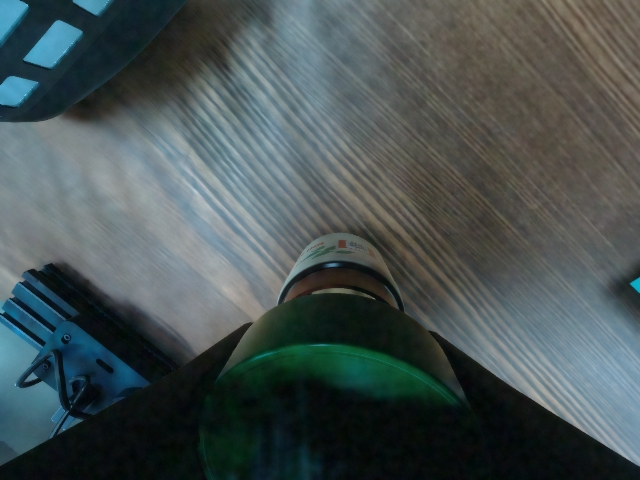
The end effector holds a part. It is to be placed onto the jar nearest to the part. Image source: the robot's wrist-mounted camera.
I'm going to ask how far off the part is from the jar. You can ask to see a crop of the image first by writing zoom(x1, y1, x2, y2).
zoom(210, 130, 560, 480)
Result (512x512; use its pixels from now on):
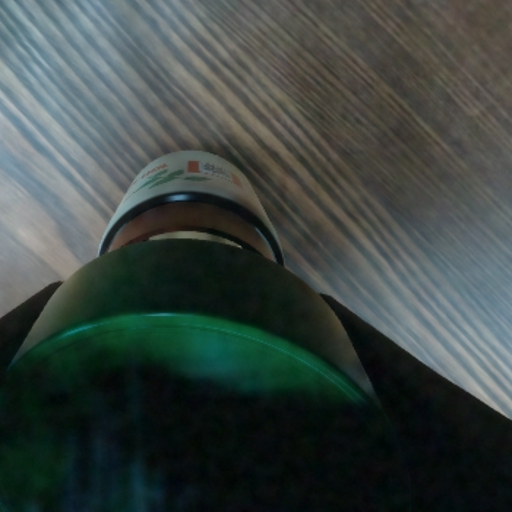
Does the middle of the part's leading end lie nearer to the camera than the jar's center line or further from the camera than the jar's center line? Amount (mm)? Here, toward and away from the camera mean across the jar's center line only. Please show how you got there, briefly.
Leading end at (186, 384), jar at (188, 318)
Gap along the axis ≈ 30.2 mm
Pushed straight on, it lands at (189, 296)
Its miss has a component of 22.1 px nearer to the camera
Scale that way ≈ 2.98 px/mm
Offset = 22.1 / 2.98 = 7.4 mm
So: nearer, 7.4 mm
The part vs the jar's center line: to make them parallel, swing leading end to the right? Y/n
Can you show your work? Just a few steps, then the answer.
Leading end at (186, 384)
20 mm back along its center line: (180, 493)
If it were straight, that would be at (183, 493)
The difference has a component of 3.5 px to the left
At about 6.48 px/mm, that's 3.5 / 6.48 = 0.5 mm
Its tail end leans asin(0.5 / 20) = 1° that way, so its leading end points to the right
So: no
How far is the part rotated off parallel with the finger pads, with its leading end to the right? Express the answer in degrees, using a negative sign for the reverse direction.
3
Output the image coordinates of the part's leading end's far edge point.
(183, 501)
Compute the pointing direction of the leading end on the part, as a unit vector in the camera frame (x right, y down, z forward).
[0.12, -0.26, 0.96]
